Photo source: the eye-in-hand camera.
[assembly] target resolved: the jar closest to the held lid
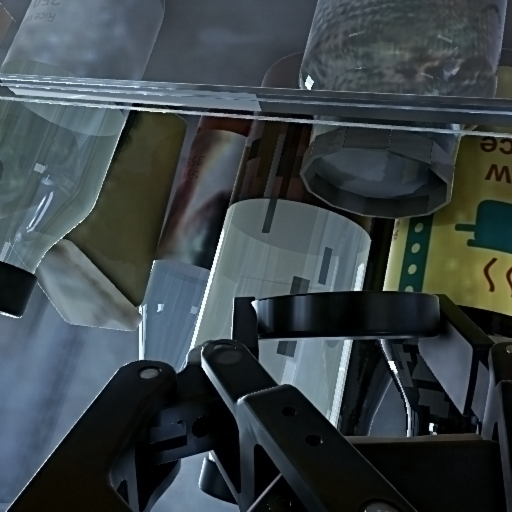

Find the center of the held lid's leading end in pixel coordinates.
(341, 300)

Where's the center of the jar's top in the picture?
(373, 188)

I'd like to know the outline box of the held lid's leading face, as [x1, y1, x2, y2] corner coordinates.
[250, 290, 438, 308]

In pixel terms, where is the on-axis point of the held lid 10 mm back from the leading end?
(343, 332)

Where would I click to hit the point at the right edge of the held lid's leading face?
(436, 297)

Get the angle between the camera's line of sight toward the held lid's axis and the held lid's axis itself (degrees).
85°

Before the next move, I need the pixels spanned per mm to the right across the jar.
2.9

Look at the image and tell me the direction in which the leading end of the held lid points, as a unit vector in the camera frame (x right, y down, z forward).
[-0.02, -0.98, 0.18]

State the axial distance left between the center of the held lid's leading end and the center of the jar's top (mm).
42.5 mm

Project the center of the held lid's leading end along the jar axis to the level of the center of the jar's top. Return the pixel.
(366, 183)

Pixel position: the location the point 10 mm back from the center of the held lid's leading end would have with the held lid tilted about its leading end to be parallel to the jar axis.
(335, 331)

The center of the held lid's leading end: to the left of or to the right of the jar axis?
left

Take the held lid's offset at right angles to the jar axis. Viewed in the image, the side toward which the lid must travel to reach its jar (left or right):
Right

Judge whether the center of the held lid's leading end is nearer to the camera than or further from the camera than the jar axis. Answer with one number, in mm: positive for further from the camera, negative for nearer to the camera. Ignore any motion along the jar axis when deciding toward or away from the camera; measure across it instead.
-2.6

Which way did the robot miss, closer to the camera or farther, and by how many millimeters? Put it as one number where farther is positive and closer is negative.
-2.6 mm

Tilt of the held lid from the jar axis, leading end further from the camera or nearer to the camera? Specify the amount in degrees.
nearer, 8°

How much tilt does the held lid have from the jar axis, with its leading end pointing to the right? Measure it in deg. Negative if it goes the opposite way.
-14

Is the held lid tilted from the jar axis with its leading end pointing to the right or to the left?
left
